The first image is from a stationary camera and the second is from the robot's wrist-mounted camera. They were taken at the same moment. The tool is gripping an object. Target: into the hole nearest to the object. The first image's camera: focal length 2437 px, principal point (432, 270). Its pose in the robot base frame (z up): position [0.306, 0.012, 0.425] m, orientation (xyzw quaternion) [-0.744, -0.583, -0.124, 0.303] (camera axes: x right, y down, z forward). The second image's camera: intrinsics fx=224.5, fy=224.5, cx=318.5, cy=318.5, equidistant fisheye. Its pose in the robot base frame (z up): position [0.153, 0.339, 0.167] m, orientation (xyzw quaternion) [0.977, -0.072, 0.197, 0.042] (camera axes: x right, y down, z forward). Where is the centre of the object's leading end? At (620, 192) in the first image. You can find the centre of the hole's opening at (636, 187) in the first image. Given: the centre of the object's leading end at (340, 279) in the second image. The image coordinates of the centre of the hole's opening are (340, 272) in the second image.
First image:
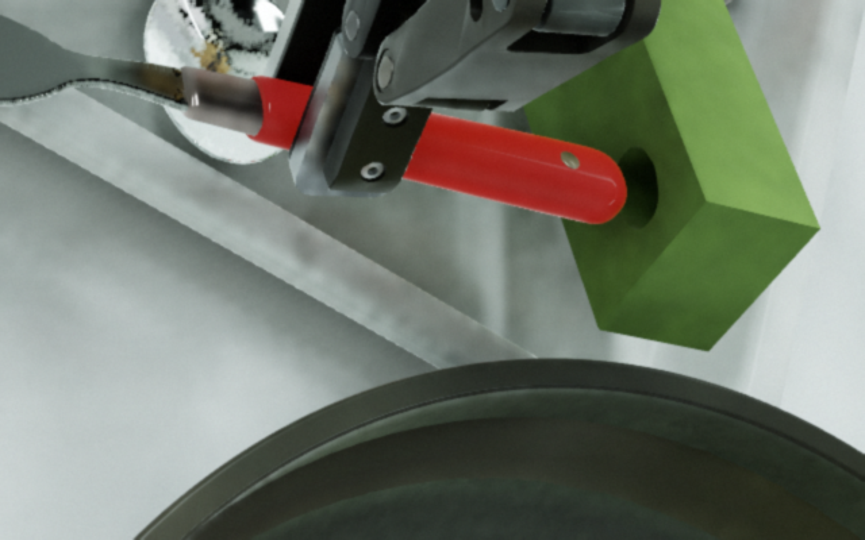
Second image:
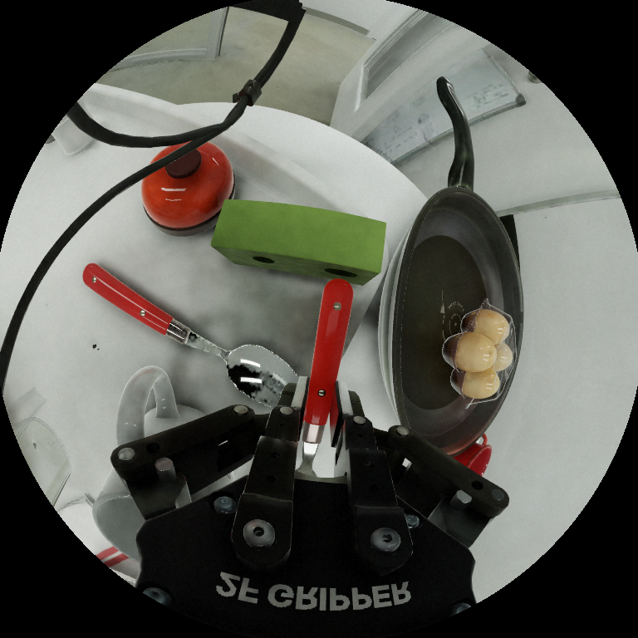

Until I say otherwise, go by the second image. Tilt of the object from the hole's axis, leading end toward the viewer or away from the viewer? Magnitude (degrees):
0°

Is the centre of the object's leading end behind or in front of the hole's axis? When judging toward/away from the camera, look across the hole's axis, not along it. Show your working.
The second image: leading end at (340, 279), hole at (340, 272)
The first image: leading end at (620, 192), hole at (636, 187)
Let g be the gap along the axis, d the offset away from the second image's camera, and s the offset to the right in the second image
s ≈ 0.6 mm
In the second image it looks 3.6 mm out along the axis: 0.97 g + 0.24 d = 3.6
In the first image it looks 1.8 mm across the axis (down is positive): 0.81 d + 0.58 s = 1.8
Solving: g = 3.3 mm, d = 1.8 mm
Answer: Behind

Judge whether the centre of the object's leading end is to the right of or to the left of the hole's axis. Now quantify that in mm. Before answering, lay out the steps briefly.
Leading end at (340, 279), hole at (340, 272)
Gap along the axis ≈ 3.3 mm
Pushed straight in, it lands at (341, 273)
Its miss has a component of 1.0 px to the right
Scale that way ≈ 1.73 px/mm
Offset = 1.0 / 1.73 = 0.6 mm
Answer: 0.6 mm right
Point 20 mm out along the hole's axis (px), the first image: (557, 168)
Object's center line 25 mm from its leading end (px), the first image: (521, 169)
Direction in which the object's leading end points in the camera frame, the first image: [0.84, 0.17, 0.51]
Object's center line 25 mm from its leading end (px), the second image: (333, 321)
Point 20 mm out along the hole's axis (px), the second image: (334, 307)
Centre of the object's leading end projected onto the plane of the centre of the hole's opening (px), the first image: (632, 195)
